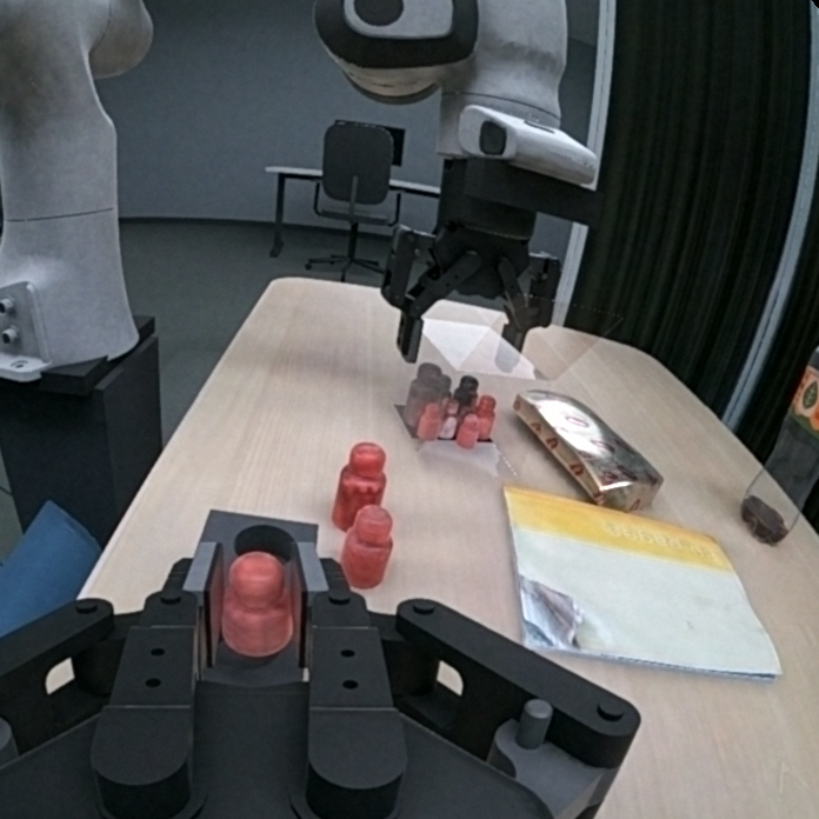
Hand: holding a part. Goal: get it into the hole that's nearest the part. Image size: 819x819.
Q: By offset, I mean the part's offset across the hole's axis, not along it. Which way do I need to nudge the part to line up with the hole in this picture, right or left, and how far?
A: Left, 4 mm
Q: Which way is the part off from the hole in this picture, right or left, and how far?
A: Right, 4 mm
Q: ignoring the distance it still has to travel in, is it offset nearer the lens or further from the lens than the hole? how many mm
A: nearer the lens, 14 mm
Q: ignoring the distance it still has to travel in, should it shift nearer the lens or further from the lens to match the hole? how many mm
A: further from the lens, 14 mm
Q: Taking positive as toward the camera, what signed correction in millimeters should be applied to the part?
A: -14 mm
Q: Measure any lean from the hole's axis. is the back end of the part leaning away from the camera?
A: yes
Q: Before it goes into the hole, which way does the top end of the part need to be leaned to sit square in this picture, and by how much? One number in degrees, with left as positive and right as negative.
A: -4°
